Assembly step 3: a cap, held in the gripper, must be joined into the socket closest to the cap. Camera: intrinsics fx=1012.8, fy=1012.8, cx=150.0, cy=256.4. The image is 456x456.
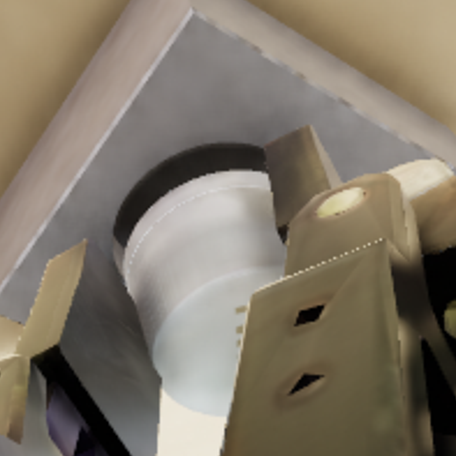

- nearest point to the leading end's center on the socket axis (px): (219, 250)
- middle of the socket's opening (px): (212, 232)
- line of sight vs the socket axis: 36°
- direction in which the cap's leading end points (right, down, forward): [-0.15, -0.61, 0.78]
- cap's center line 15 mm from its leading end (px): (243, 316)
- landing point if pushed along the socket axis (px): (216, 236)
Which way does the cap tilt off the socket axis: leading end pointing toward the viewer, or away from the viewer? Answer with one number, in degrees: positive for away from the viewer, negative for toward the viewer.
-3
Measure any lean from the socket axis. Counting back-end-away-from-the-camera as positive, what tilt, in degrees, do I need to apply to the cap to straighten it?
-3 degrees
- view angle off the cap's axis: 40°
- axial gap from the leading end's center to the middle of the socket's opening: 5 mm
